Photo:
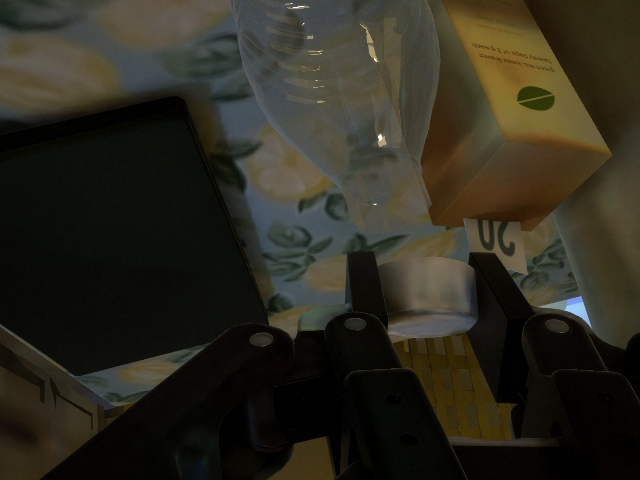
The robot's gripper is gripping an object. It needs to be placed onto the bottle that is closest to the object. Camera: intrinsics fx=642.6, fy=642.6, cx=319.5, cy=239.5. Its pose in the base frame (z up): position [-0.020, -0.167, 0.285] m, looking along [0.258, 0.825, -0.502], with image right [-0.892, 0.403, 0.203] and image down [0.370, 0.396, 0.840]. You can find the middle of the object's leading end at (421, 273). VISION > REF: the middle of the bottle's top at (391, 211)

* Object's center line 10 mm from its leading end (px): (423, 310)
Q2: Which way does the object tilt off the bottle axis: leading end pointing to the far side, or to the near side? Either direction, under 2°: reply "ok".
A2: Near side
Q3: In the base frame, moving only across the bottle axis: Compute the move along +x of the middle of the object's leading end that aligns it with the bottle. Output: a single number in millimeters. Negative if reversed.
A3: 2
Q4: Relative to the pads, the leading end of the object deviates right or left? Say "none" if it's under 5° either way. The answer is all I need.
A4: none
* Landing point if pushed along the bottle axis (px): (400, 210)
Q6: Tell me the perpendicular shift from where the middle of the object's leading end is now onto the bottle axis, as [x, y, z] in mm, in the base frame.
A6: [2.4, -0.9, 0.0]
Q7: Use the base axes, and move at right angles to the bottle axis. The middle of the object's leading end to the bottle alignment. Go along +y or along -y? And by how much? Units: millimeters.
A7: -y, 1 mm
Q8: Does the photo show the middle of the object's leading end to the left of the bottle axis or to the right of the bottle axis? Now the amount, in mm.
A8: Right, 2 mm
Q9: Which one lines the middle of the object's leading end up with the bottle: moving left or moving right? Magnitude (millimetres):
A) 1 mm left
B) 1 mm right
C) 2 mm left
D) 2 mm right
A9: C
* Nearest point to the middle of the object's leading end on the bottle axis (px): (411, 275)
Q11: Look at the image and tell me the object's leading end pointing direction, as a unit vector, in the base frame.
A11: [-0.25, -0.05, -0.97]
